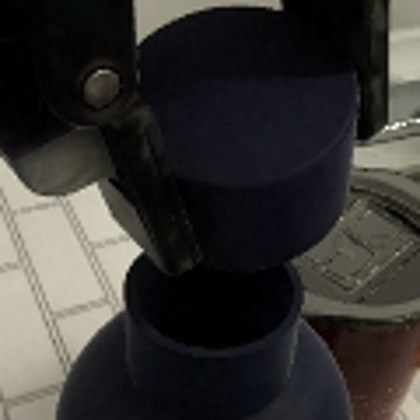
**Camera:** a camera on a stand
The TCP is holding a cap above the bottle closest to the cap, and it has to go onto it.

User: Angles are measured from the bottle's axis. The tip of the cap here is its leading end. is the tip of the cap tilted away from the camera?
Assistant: yes
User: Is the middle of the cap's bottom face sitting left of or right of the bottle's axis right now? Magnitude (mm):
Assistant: 5 mm right
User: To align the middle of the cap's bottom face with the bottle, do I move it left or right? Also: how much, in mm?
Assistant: 5 mm left
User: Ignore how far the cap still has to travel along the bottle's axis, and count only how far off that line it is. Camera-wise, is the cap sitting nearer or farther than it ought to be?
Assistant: farther
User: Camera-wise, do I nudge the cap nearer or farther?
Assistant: nearer
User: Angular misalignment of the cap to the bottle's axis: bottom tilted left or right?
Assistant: Right
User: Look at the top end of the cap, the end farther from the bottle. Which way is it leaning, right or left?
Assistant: Left
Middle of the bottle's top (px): (214, 286)
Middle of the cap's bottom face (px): (245, 181)
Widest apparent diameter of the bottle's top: 180 px
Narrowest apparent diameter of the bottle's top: 128 px
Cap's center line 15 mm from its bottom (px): (240, 133)
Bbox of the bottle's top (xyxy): [123, 228, 303, 357]
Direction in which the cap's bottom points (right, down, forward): [0.00, 0.53, 0.85]
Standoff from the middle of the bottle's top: 17 mm
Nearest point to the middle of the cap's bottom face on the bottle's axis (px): (218, 222)
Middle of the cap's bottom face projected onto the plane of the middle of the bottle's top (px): (239, 244)
